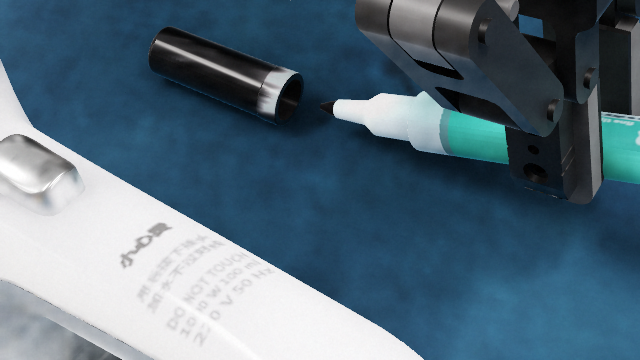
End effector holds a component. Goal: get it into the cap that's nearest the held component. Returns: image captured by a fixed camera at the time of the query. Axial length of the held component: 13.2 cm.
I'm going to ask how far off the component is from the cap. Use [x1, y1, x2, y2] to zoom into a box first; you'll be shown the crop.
[220, 0, 420, 200]
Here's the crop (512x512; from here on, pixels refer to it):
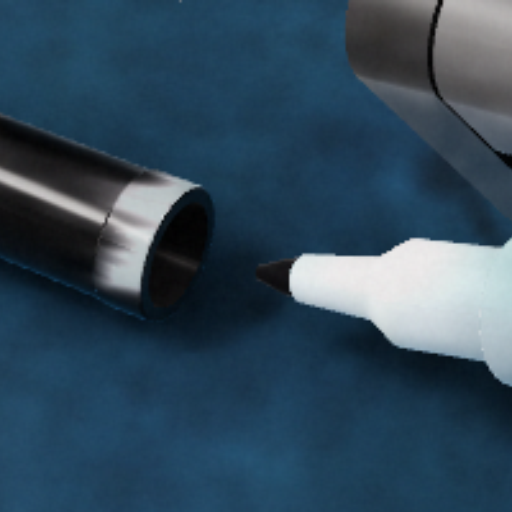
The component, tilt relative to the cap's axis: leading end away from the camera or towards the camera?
Away
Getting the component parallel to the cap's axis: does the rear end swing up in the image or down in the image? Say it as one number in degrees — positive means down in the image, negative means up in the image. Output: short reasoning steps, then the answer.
Leading end at x=259, y=272
20 mm back along its center line: x=410, y=293
If it were straight, that would be at x=420, y=335
The difference has a component of 35.7 px up in the image
At about 9.42 px/mm, that's 35.7 / 9.42 = 3.8 mm
Its rear end leans asin(3.8 / 20) = 11° that way, so its leading end points down in the image
So: 11
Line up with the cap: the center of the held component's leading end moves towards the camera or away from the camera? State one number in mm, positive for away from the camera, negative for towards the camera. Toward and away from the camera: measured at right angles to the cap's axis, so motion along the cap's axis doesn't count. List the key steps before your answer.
Leading end at x=259, y=272, cap at x=178, y=255
Gap along the axis ≈ 10.5 mm
Pushed straight in, it lands at x=177, y=240
Its miss has a component of 6.1 px towards the camera
Scale that way ≈ 3.7 px/mm
Offset = 6.1 / 3.7 = 1.6 mm
So: 1.6
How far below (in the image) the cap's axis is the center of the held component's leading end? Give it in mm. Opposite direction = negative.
-1.5
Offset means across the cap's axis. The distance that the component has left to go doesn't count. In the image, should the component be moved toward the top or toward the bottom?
Bottom
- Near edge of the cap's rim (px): x=156, y=247
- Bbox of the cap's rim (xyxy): [148, 202, 207, 308]
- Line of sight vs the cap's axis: 66°
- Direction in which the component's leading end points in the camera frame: [-0.80, -0.14, 0.59]
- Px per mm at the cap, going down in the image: 9.1
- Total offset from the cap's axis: 2.2 mm
